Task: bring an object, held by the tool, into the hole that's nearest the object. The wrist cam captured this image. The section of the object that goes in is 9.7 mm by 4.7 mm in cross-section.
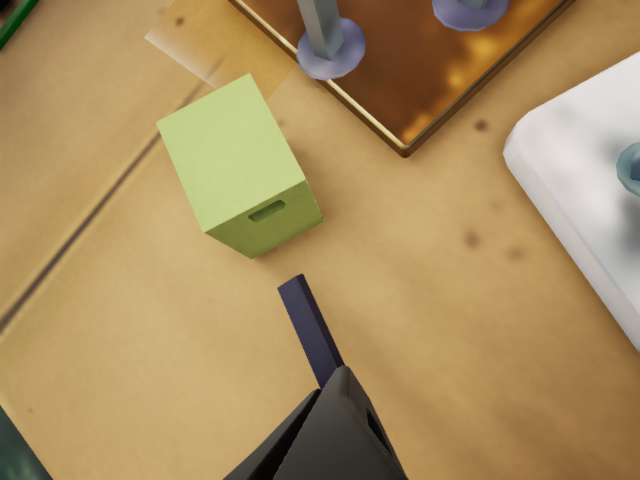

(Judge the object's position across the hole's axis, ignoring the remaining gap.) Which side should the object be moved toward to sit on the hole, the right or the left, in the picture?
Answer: right

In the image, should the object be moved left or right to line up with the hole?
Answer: Right

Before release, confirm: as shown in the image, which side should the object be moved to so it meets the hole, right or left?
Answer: Right

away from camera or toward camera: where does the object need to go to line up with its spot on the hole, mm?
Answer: away from camera, 3 mm
